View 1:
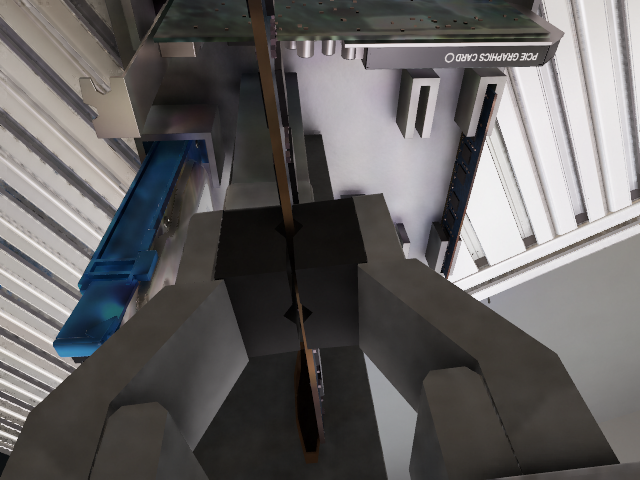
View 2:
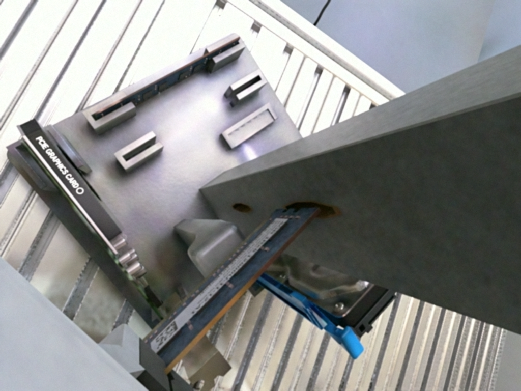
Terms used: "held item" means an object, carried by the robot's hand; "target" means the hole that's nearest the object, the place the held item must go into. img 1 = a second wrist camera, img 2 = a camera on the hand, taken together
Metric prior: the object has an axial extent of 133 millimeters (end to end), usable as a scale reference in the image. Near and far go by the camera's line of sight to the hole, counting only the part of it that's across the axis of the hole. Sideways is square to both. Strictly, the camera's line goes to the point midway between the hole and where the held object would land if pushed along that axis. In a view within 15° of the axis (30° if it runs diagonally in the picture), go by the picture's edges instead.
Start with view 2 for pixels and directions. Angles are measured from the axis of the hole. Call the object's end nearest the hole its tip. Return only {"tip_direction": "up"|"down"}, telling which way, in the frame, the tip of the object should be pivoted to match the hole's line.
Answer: {"tip_direction": "down"}

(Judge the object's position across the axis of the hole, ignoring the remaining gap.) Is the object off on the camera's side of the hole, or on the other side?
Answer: the camera's side

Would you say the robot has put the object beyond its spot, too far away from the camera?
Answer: No

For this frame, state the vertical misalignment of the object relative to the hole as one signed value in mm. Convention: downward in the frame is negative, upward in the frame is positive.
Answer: +2.4 mm

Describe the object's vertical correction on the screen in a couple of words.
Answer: Move it down
